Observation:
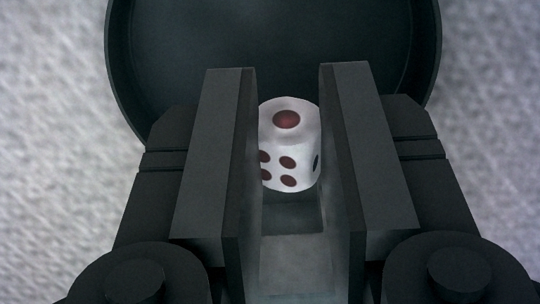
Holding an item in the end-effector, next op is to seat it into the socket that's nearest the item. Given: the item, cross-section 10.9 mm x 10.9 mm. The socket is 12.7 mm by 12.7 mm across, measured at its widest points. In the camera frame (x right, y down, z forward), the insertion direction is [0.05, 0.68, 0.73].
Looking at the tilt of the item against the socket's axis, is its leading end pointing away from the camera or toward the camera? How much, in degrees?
1.0° toward
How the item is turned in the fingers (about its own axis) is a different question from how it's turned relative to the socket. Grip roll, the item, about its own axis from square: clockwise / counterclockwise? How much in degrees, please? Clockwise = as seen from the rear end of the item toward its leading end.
21.4° clockwise
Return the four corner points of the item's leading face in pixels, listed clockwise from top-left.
(269,138), (329,152), (309,200), (245,183)
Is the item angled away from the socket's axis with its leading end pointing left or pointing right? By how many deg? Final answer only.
0.1° right
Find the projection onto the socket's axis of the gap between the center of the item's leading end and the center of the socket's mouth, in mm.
20
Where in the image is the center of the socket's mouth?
(288,208)
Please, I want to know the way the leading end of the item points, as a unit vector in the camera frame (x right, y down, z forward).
[0.05, 0.69, 0.72]
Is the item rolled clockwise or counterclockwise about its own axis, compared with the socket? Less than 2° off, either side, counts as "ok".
Clockwise
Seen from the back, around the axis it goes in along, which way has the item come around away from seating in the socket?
Clockwise
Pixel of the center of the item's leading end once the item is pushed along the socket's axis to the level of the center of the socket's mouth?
(291,236)
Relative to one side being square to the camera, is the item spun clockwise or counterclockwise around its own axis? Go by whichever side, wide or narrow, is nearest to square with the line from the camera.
Clockwise
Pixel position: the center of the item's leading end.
(288,167)
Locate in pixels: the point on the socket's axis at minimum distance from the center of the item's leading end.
(285,138)
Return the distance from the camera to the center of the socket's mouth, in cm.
11.8 cm
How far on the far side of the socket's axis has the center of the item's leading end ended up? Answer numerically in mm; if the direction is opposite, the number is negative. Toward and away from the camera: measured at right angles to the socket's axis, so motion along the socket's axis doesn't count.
-7
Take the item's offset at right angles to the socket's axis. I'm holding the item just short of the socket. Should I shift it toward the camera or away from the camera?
I should shift it away from the camera.
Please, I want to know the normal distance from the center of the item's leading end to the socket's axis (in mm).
7
